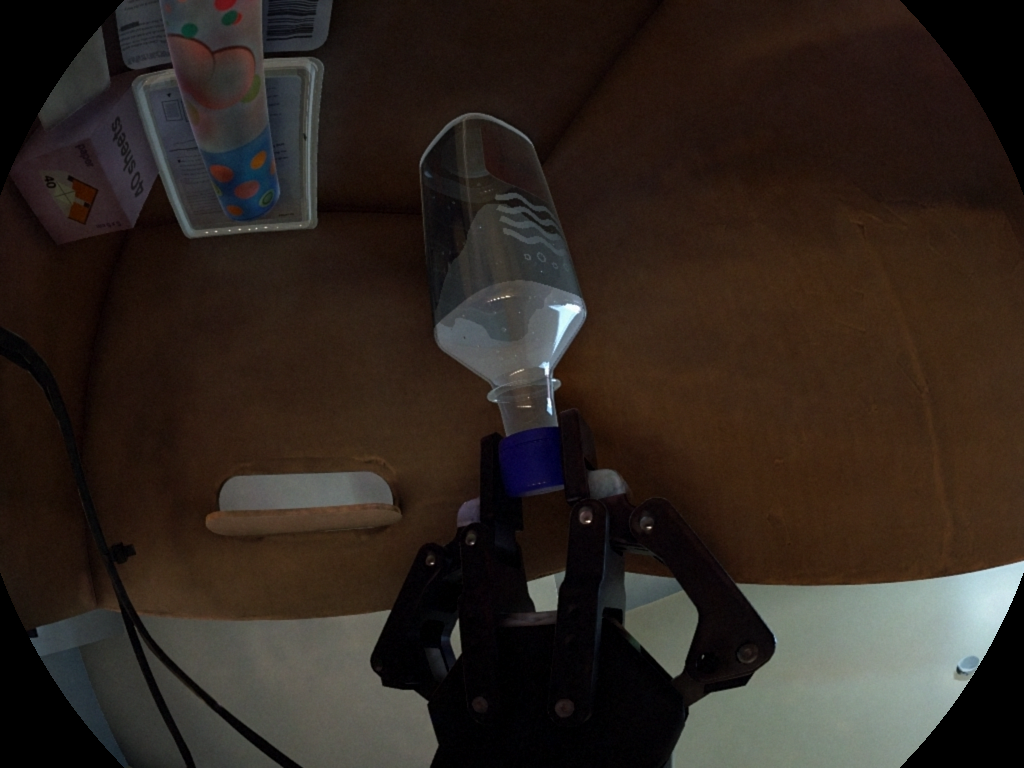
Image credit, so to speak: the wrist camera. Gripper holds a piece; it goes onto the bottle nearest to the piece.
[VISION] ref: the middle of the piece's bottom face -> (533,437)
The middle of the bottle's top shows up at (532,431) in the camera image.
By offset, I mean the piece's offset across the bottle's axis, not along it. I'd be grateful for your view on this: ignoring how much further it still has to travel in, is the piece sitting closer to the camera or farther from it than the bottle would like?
closer
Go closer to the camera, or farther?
Farther.
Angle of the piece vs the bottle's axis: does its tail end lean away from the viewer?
no
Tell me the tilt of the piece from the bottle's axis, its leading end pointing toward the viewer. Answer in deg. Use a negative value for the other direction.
-7
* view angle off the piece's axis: 77°
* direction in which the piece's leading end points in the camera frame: [-0.17, -0.91, 0.37]
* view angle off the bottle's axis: 83°
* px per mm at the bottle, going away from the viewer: 0.3
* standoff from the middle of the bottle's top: 3.9 mm
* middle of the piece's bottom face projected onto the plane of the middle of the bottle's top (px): (531,427)
